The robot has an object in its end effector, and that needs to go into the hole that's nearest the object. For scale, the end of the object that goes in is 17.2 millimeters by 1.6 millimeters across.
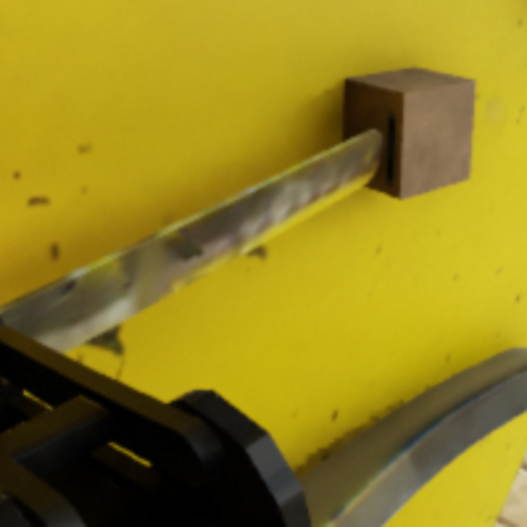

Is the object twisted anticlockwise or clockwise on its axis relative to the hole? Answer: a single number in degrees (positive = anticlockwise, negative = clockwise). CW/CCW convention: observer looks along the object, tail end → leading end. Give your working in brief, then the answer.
Across its leading end, its midline runs from (375, 170) to (382, 132)
Matched to the hole, that would run from (379, 171) to (379, 131)
So it's rolled about 11° clockwise
=> -11
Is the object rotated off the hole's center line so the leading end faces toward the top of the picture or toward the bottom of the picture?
up
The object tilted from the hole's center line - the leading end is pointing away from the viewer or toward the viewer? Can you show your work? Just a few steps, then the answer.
If it were straight, the object would be seen about 48° from end-on
It's seen about 36° from end-on
Its tail end leans 48 - 36 = 12° toward the viewer, so its leading end points away from the viewer
=> away
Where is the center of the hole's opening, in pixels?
(390, 149)
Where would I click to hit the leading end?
(379, 151)
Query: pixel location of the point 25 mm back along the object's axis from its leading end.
(329, 177)
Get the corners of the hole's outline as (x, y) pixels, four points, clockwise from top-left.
(389, 118), (394, 119), (392, 180), (386, 178)
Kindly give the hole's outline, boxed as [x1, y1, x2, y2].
[386, 118, 394, 180]
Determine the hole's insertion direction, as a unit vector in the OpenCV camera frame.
[0.75, -0.14, 0.65]
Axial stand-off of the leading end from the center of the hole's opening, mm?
2.2 mm
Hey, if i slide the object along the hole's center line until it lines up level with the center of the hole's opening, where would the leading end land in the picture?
(384, 149)
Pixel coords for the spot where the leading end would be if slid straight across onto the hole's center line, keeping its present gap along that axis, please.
(385, 150)
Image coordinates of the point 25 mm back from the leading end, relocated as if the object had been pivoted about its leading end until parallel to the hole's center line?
(311, 167)
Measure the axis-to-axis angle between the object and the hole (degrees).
15
